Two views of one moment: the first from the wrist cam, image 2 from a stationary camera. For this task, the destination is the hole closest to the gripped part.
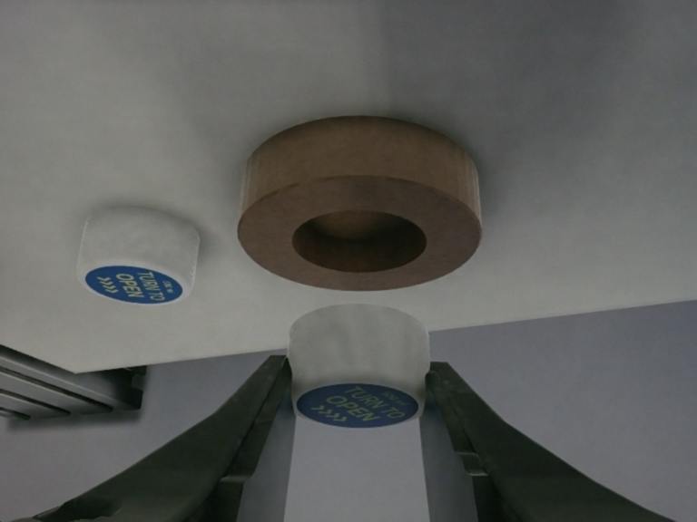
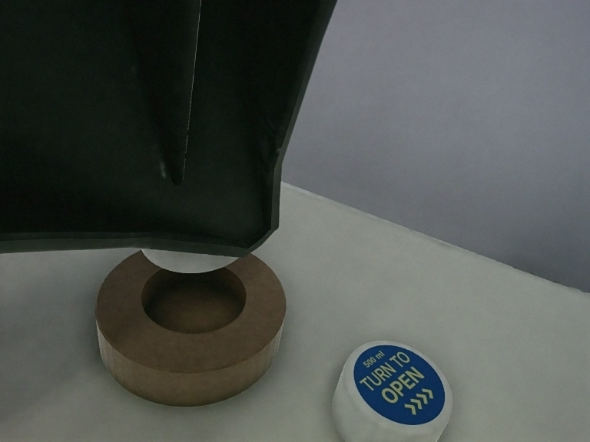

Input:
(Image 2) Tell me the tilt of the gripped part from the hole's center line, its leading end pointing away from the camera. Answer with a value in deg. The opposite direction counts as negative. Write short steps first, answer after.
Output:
If it were straight, the gripped part would be seen about 53° from end-on
It's seen about 49° from end-on
Its rear end leans 53 - 49 = 4° toward the camera, so its leading end points away from the camera
Final answer: 4

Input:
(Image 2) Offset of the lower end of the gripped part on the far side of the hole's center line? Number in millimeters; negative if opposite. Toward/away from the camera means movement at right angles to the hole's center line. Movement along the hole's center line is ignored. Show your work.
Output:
Image 2: leading end at (196,233), hole at (195,294)
Image 1: leading end at (358,337), hole at (359,244)
Let g be the gap along the axis, d the offset away from image 2's camera, and s the offset to the right in image 2
s ≈ -0.2 mm
In image 2 it looks 16.4 mm out along the axis: 0.72 g + 0.7 d = 16.4
In image 1 it looks 0.1 mm across the axis (right is positive): 0.81 d - 0.59 s = 0.1
Solving: g = 22.8 mm, d = 0.0 mm
Final answer: 0.0

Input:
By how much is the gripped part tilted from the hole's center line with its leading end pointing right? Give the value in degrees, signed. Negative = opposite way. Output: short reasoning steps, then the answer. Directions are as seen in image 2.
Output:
Leading end at (196,233)
10 mm back along its center line: (194,205)
If it were straight, that would be at (198,203)
The difference has a component of 3.7 px left
At about 3.9 px/mm, that's 3.7 / 3.9 = 0.9 mm
Its rear end leans asin(0.9 / 10) = 5° that way, so its leading end points right
Final answer: 5
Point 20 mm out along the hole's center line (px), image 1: (358,325)
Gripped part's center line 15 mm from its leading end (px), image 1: (357,403)
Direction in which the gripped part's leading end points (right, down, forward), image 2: [-0.07, 0.77, 0.63]
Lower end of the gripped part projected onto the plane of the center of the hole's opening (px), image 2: (194,294)
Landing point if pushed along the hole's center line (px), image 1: (359,243)

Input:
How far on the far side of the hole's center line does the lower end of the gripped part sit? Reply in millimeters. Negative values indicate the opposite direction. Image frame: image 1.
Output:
-0.2
